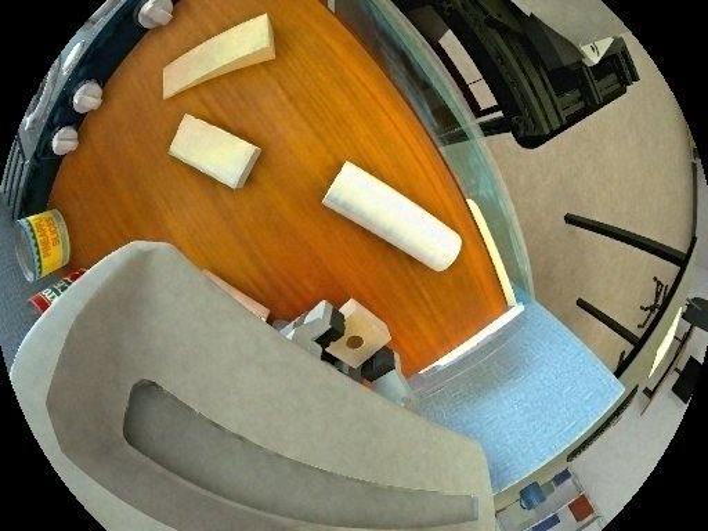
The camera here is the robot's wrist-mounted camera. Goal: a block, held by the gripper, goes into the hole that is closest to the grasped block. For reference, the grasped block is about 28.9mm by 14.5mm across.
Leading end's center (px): [336, 350]
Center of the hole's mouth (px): [332, 352]
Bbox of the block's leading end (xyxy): [316, 330, 355, 369]
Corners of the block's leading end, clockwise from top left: [317, 330], [353, 353], [355, 369], [316, 345]
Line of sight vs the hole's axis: 43°
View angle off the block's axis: 62°
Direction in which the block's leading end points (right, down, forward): [-0.68, 0.70, 0.20]
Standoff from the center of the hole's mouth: 6.9 mm
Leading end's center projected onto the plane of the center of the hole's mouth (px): [329, 353]
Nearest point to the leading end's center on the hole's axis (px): [339, 349]
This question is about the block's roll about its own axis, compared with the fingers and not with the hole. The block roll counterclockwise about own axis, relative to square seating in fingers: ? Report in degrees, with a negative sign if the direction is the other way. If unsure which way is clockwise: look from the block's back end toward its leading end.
1
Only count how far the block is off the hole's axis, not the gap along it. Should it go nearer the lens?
No
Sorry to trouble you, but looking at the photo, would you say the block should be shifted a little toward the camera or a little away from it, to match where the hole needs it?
away
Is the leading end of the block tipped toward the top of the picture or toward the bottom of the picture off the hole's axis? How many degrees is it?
13° down
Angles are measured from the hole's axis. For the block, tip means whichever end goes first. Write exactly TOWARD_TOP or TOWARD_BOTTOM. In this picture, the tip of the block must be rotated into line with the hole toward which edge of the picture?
TOWARD_TOP
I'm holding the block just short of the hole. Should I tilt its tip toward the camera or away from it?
Away from the camera.
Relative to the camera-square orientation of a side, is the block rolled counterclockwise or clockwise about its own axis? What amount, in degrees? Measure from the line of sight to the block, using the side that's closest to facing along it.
30° counterclockwise
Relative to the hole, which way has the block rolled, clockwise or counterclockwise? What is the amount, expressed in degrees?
1° counterclockwise
